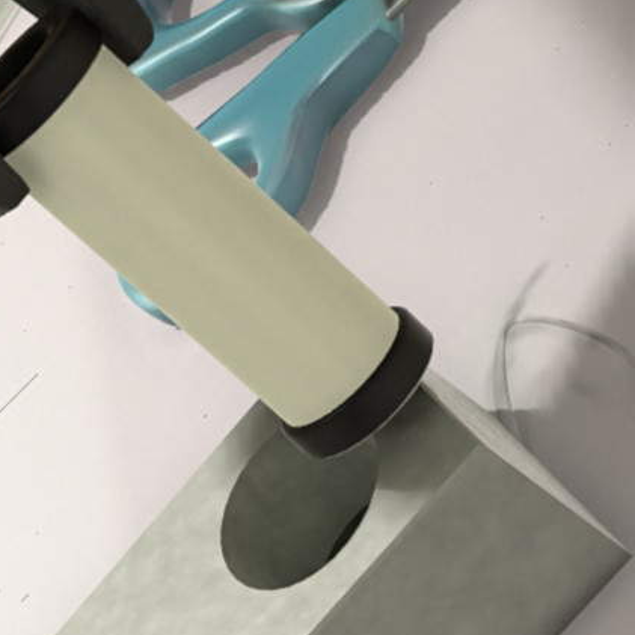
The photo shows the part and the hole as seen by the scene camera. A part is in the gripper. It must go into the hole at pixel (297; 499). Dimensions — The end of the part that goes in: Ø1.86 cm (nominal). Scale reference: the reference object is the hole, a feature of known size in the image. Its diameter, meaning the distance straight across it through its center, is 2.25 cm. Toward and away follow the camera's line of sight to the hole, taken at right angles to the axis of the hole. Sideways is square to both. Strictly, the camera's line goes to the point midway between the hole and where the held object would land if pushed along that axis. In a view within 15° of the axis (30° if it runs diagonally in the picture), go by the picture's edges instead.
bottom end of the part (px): x=371, y=396
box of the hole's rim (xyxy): [220, 410, 378, 590]
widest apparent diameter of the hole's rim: 203 px
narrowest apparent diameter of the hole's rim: 128 px
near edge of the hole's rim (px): x=350, y=539
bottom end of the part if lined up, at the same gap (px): x=266, y=478
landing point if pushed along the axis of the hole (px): x=402, y=418
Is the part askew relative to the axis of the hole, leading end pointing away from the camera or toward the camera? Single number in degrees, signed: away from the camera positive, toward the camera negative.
-19.1
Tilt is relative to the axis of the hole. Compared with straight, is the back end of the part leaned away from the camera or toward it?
Away from the camera
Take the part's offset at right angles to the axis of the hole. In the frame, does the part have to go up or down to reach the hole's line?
It has to go down in the frame.
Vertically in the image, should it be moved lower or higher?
Lower
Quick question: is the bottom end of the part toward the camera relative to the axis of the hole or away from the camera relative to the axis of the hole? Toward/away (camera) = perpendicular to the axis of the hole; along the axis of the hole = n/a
toward
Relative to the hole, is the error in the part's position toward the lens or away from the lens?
Toward the lens
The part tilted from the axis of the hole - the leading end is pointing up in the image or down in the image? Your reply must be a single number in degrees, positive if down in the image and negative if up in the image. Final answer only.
+7.5
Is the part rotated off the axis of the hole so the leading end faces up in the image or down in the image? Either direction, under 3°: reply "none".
down
